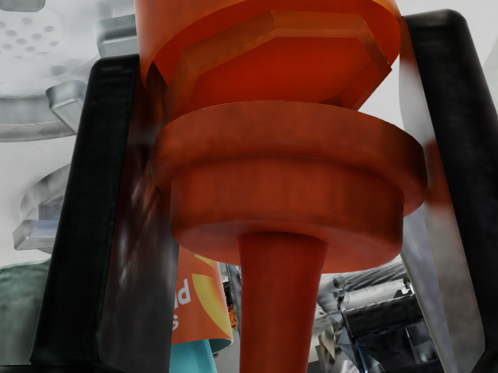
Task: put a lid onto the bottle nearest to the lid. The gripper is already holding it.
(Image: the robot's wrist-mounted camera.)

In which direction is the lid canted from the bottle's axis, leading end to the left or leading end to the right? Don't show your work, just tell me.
right
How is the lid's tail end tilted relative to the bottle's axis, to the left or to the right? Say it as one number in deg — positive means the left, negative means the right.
15.8
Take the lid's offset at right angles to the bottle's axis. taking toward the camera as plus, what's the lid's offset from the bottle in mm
-5.8 mm
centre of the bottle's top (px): (280, 98)
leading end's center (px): (286, 157)
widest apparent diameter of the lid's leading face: 270 px
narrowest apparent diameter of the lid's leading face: 108 px
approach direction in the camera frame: [-0.20, -0.81, 0.56]
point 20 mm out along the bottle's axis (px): (327, 251)
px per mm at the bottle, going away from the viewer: 3.8
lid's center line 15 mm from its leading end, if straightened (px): (319, 271)
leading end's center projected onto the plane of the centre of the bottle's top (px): (275, 120)
